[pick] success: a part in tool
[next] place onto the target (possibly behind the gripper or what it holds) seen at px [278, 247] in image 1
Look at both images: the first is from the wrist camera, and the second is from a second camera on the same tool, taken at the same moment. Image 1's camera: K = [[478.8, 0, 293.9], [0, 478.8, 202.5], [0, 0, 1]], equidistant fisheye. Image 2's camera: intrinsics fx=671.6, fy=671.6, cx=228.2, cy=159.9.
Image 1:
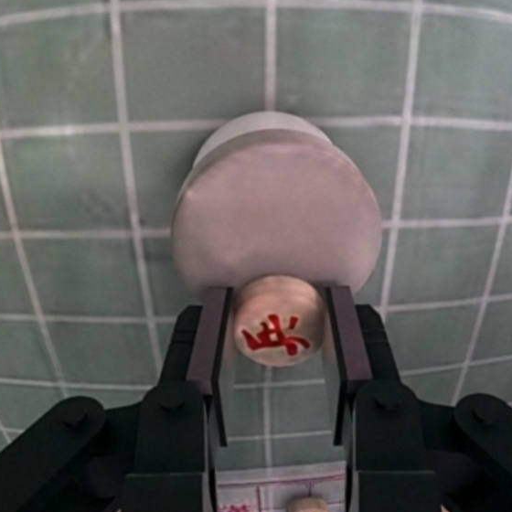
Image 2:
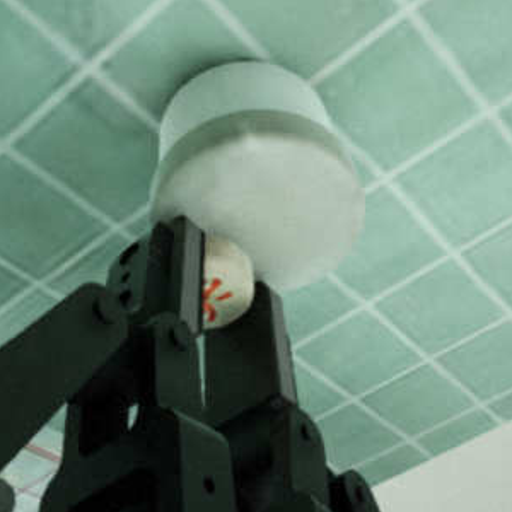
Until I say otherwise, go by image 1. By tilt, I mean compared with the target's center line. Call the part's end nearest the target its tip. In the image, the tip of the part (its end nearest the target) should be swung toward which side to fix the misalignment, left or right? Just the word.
left
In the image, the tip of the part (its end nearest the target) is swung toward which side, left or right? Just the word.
right
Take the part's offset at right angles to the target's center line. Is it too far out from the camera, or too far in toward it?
Too far out from the camera, 18.8 mm.
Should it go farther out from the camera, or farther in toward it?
Farther in toward the camera, 18.8 mm.
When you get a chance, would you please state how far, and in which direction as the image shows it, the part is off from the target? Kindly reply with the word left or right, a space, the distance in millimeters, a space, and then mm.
left 2.6 mm
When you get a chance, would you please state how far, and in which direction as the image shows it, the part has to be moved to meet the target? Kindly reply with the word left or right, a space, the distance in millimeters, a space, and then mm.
right 2.6 mm
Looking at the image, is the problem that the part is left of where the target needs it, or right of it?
It's left of it.
